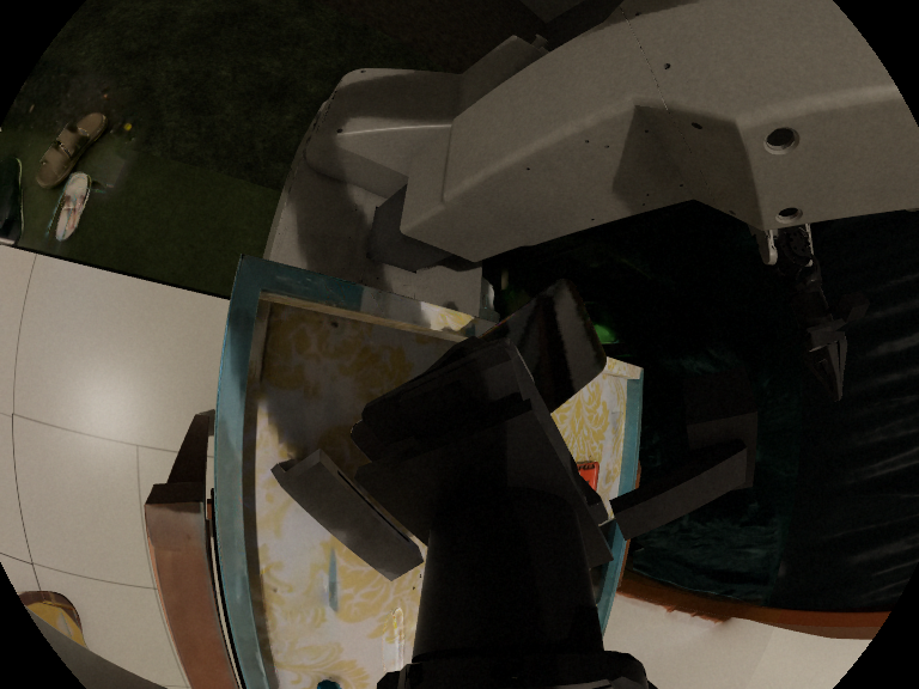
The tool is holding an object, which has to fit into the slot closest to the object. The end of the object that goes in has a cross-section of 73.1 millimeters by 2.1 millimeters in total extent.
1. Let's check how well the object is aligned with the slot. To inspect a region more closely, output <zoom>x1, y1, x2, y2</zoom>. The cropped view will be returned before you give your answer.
<zoom>160, 229, 620, 689</zoom>
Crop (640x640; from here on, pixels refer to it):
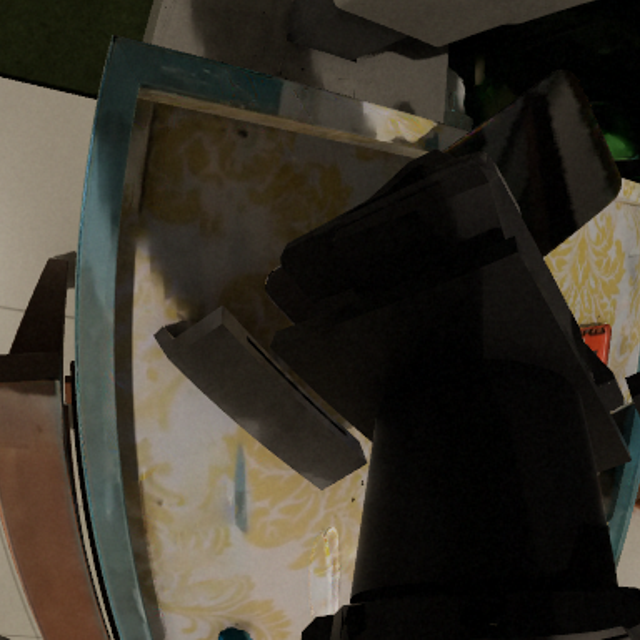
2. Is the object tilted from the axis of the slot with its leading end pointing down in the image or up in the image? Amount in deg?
1 degree up
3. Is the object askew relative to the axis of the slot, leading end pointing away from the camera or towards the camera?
Away
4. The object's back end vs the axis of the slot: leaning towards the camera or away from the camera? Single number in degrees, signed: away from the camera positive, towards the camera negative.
-4
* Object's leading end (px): (308, 340)
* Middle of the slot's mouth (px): (300, 392)
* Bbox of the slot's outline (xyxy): [246, 335, 348, 438]
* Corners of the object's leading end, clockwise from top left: (264, 291), (348, 379), (349, 382), (263, 293)
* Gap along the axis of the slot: 18 mm
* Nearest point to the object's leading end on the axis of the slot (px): (332, 371)
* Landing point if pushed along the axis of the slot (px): (276, 361)
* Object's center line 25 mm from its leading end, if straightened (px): (354, 309)
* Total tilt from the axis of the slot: 4 degrees
